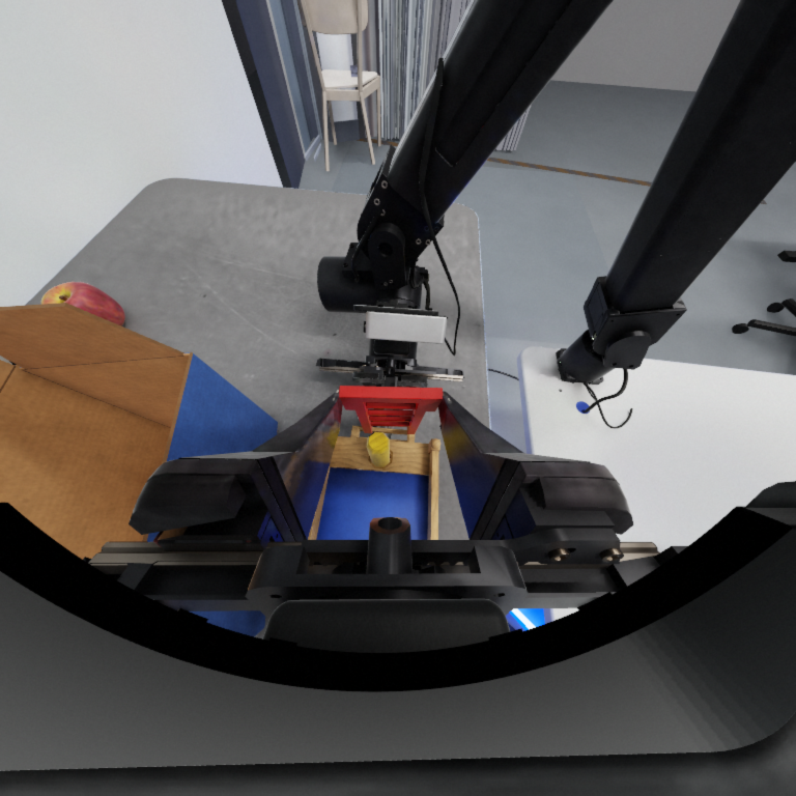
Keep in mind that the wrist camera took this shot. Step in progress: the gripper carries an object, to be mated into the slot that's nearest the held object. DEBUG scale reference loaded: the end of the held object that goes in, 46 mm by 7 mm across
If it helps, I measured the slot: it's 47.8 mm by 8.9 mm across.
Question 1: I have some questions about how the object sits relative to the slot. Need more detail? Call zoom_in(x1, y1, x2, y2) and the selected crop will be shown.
zoom_in(330, 320, 470, 460)
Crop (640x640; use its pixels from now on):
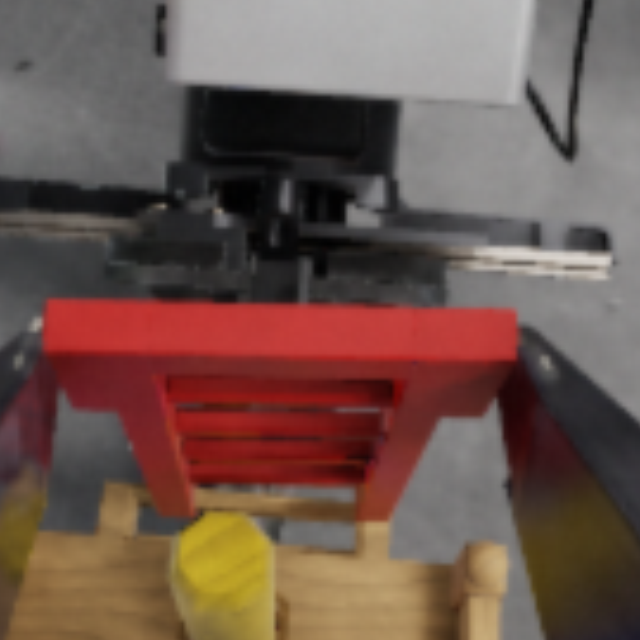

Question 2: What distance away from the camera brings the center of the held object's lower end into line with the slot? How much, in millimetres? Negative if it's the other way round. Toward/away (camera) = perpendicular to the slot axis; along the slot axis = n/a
-0.5

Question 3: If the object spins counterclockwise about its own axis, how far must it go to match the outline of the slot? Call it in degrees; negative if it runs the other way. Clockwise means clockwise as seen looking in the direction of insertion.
-4

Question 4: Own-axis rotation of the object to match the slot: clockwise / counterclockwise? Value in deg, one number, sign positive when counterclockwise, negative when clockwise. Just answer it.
-4

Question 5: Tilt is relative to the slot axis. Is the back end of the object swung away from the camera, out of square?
No

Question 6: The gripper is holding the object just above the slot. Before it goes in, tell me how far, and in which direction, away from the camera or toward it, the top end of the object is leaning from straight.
5 degrees, toward the camera
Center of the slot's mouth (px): (244, 524)
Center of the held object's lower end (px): (274, 508)
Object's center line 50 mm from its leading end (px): (277, 442)
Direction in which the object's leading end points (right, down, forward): [-0.04, 0.34, 0.94]
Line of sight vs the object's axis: 12°

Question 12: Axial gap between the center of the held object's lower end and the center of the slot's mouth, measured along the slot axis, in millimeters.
Unclear from this far: probably 2 to 27 mm. A closer look would help.
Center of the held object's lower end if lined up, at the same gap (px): (243, 512)
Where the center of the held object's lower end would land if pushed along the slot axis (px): (274, 519)
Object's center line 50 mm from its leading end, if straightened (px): (273, 417)
